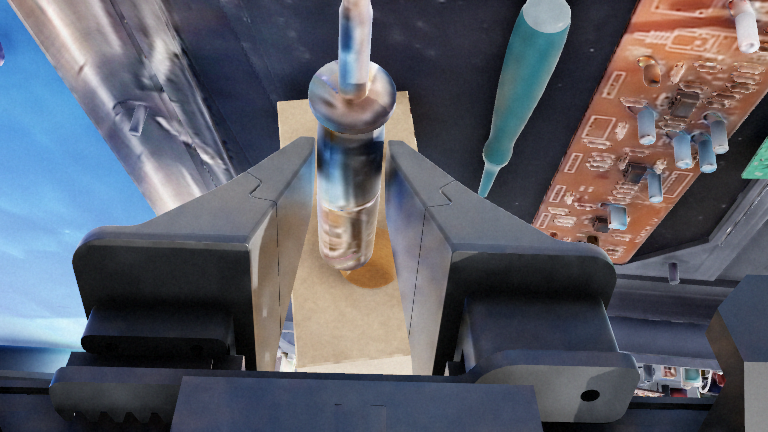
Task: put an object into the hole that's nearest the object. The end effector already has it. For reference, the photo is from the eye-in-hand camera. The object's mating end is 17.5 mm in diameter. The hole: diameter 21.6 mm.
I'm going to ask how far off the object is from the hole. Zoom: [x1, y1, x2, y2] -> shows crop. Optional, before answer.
[250, 120, 470, 340]
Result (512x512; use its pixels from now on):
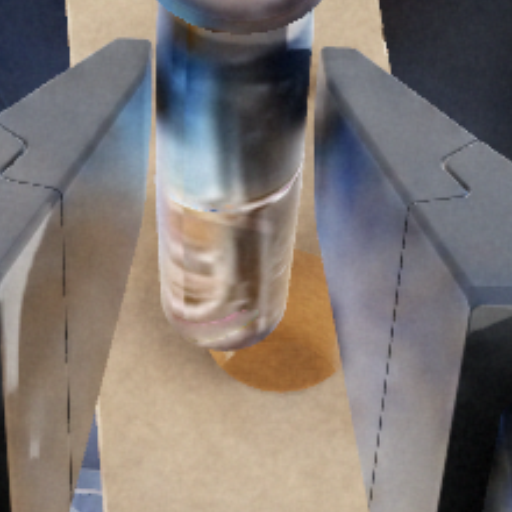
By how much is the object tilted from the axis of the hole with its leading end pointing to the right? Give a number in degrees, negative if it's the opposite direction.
-2
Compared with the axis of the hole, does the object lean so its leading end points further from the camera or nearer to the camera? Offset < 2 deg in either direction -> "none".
none
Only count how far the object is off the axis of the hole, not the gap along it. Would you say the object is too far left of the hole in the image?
Yes
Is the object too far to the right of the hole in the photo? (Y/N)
N
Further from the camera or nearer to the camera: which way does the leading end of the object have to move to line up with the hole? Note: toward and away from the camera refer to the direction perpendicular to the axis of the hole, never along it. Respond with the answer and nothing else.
Nearer
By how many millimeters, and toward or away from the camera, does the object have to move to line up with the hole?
2.3 mm toward the camera.
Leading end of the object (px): [224, 298]
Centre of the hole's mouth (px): [280, 318]
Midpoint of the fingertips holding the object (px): [250, 70]
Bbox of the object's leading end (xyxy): [161, 242, 286, 355]
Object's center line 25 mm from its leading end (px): [227, 210]
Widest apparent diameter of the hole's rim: 158 px
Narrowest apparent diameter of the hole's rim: 143 px
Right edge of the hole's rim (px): [359, 318]
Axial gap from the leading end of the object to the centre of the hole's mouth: 1.6 mm
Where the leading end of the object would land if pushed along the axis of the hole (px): [224, 303]
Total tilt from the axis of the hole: 2 deg
